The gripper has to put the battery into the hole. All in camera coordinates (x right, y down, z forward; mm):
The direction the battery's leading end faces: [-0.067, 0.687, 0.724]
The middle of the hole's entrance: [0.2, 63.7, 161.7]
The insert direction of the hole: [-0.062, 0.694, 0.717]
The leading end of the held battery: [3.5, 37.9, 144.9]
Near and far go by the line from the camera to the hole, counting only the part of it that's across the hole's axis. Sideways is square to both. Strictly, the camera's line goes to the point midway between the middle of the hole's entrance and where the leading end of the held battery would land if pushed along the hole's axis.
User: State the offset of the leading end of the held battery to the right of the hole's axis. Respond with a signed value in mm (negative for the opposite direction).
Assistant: 0.4
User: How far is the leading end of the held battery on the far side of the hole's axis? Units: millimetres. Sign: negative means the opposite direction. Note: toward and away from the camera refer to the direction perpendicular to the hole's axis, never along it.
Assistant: 6.9
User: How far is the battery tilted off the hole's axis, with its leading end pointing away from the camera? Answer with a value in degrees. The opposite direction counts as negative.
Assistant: 0
